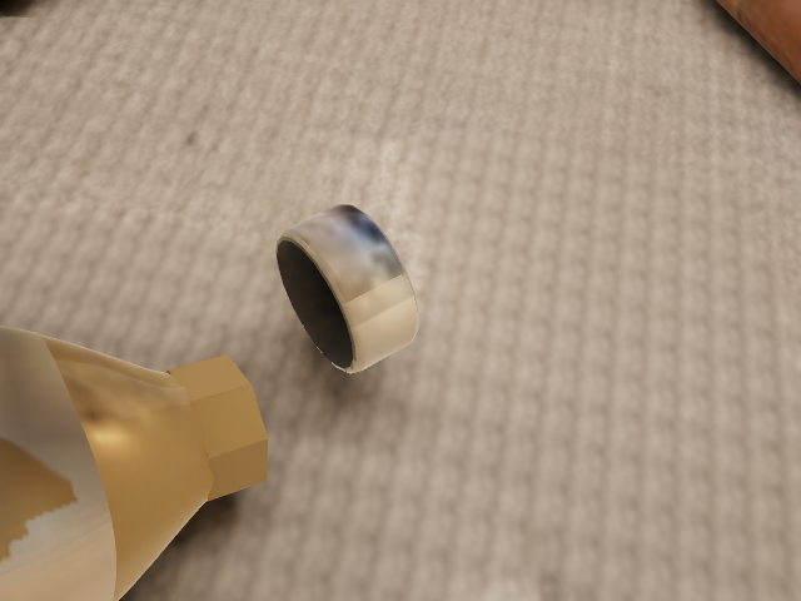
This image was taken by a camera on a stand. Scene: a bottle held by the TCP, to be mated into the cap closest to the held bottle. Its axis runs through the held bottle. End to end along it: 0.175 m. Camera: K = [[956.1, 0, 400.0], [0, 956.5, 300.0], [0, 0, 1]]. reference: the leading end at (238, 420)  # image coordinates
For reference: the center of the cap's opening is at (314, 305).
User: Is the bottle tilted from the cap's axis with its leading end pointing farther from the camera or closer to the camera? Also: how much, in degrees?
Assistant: Farther, 10 deg
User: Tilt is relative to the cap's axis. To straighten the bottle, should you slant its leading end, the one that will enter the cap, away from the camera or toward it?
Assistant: toward
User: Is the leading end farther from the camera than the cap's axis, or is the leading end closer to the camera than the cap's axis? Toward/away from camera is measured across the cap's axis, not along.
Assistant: Farther
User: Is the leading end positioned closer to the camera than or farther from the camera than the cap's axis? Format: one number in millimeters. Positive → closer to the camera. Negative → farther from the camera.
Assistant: -6.3
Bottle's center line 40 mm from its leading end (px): (52, 479)
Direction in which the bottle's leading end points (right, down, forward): [0.83, -0.22, 0.51]
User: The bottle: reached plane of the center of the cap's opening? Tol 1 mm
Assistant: No
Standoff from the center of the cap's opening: 25.7 mm
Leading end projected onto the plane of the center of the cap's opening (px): (337, 365)
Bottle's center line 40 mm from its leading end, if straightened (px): (64, 516)
